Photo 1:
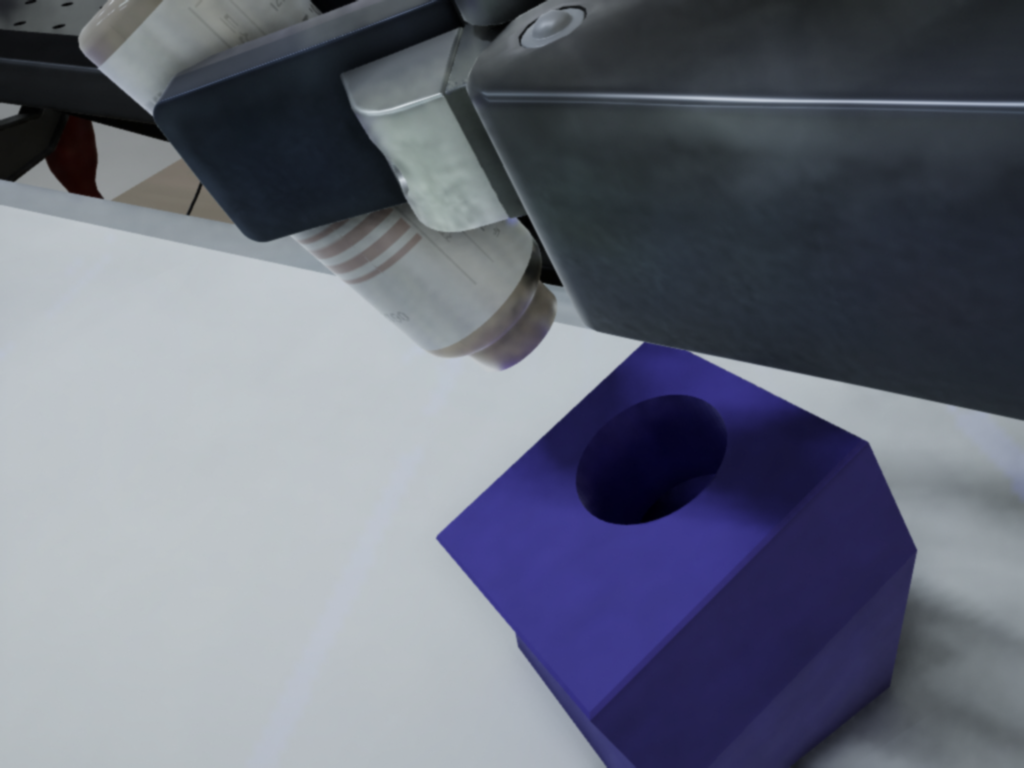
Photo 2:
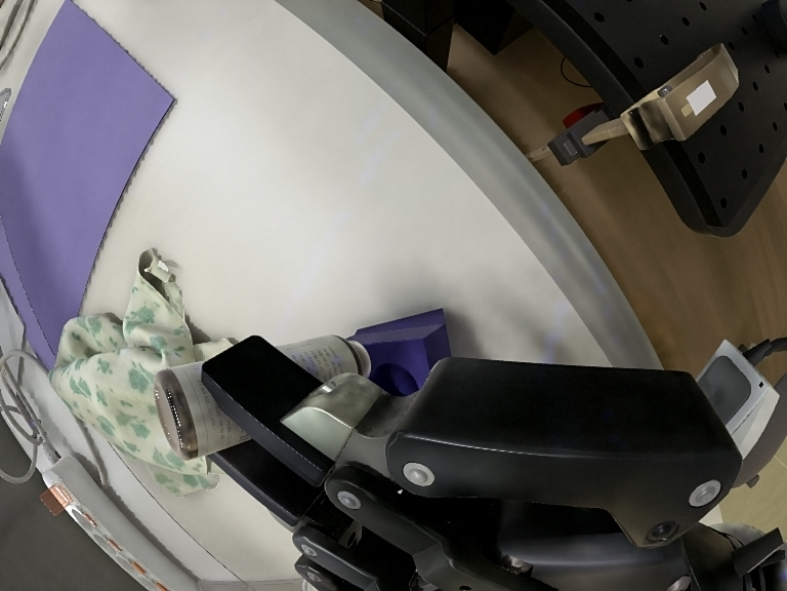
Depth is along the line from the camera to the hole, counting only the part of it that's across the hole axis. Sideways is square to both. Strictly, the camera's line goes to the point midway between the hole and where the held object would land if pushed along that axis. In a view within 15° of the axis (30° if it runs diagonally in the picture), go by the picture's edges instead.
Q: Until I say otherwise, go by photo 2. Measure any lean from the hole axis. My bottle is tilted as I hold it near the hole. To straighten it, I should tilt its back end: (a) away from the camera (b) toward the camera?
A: b

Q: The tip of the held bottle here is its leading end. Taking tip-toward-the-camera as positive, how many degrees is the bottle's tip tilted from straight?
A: 6 degrees

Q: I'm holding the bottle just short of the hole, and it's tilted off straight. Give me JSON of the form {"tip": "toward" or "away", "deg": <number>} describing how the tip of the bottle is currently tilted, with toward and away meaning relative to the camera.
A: {"tip": "toward", "deg": 6}

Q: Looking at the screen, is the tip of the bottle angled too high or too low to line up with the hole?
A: Too low

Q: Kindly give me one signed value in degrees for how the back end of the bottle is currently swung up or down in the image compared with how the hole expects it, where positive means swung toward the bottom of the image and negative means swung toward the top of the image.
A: -8°

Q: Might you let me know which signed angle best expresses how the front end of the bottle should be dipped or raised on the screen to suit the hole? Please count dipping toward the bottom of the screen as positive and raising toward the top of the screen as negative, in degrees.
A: -8°

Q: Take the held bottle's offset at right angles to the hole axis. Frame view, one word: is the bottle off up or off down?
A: up

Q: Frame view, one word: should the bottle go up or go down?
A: down
